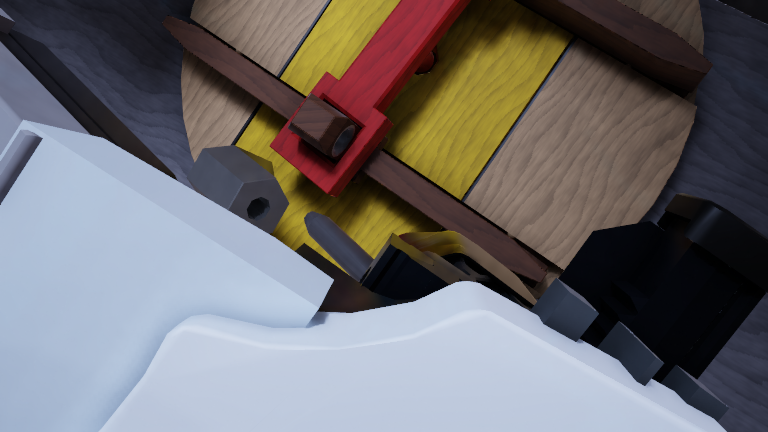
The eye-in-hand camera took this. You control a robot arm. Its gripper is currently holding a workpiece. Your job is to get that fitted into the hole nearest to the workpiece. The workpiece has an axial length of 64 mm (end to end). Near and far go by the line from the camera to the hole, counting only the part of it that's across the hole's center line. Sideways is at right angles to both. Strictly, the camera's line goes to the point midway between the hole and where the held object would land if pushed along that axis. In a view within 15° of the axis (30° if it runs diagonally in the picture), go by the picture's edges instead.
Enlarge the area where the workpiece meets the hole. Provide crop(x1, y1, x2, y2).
crop(190, 110, 390, 310)
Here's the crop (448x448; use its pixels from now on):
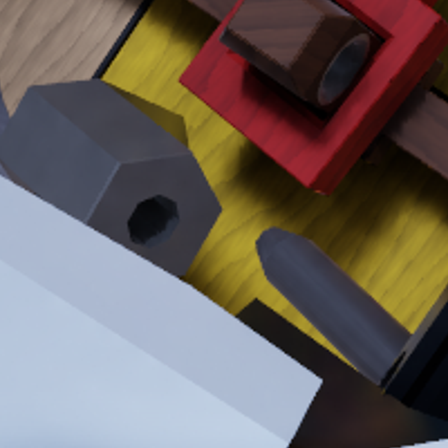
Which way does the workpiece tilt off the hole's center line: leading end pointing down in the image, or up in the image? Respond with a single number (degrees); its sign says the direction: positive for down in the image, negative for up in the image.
-4
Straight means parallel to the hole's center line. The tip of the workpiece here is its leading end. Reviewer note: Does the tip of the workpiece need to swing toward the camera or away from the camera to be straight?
The tip needs to swing 7° away from the camera.
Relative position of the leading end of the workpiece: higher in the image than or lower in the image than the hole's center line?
higher
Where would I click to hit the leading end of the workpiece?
(267, 239)
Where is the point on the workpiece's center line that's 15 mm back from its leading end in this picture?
(333, 302)
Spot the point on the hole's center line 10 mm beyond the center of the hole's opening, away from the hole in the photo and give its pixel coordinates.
(187, 251)
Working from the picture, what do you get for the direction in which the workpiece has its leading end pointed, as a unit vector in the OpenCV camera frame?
[-0.60, -0.52, 0.61]
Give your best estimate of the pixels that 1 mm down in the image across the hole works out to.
7.1
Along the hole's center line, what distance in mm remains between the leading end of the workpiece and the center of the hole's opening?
24.9 mm
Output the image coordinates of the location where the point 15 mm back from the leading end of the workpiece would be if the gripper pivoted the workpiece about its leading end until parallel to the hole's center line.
(331, 290)
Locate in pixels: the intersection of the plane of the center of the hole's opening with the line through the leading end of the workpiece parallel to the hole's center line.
(176, 165)
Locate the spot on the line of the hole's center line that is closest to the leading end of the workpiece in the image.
(242, 299)
